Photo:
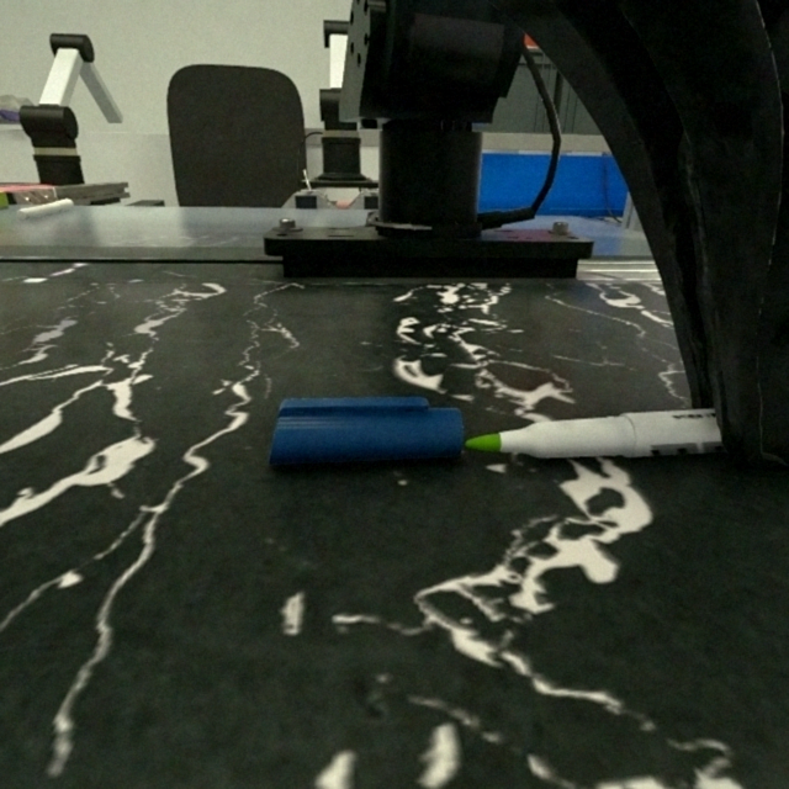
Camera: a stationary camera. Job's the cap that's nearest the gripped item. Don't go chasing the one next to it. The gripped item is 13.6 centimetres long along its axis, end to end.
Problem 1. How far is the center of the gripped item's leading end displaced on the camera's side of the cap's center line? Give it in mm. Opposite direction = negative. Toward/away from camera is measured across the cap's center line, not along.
+1.3

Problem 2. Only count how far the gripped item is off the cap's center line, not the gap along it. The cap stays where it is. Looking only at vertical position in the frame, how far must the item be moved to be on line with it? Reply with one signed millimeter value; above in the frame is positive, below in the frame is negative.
+2.8 mm

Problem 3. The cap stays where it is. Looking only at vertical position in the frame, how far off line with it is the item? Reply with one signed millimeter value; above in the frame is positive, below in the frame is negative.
-2.8 mm

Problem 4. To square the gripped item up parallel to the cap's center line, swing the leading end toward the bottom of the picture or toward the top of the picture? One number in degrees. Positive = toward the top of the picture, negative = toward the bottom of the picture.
+2

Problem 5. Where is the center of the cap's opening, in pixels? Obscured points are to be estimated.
[457, 432]

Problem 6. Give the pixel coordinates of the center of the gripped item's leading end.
[465, 444]

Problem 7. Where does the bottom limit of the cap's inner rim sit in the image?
[458, 453]

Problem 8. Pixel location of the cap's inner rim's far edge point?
[453, 432]

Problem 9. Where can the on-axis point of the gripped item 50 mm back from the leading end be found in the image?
[677, 432]

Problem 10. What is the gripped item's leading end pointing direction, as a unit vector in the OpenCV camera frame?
[-0.99, 0.05, -0.10]

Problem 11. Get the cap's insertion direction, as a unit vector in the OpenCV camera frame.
[-0.99, 0.02, -0.10]

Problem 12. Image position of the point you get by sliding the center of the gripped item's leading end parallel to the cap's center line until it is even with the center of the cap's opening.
[459, 444]

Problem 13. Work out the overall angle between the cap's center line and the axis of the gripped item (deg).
2°
